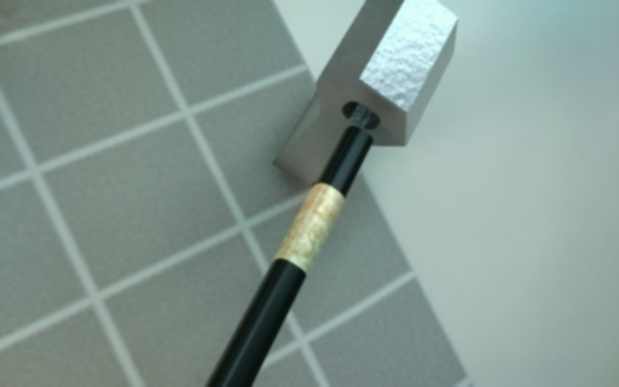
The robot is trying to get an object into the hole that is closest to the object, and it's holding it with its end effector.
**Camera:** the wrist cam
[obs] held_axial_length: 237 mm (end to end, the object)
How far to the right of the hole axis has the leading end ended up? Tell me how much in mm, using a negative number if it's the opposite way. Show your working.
Leading end at (358, 135), hole at (361, 115)
Gap along the axis ≈ 6.0 mm
Pushed straight in, it lands at (369, 116)
Its miss has a component of 7.8 px to the right
Scale that way ≈ 4.14 px/mm
Offset = 7.8 / 4.14 = 1.9 mm
=> +1.9

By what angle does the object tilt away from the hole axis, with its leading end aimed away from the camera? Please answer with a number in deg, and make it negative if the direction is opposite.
+10

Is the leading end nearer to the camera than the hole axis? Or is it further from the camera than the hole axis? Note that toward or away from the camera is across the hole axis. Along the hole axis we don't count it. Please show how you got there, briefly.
Leading end at (358, 135), hole at (361, 115)
Gap along the axis ≈ 6.0 mm
Pushed straight in, it lands at (369, 116)
Its miss has a component of 3.5 px nearer to the camera
Scale that way ≈ 2.13 px/mm
Offset = 3.5 / 2.13 = 1.6 mm
=> Nearer
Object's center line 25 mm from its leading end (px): (317, 216)
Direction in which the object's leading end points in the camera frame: [0.40, -0.74, 0.53]
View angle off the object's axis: 51 deg
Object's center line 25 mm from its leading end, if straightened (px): (310, 222)
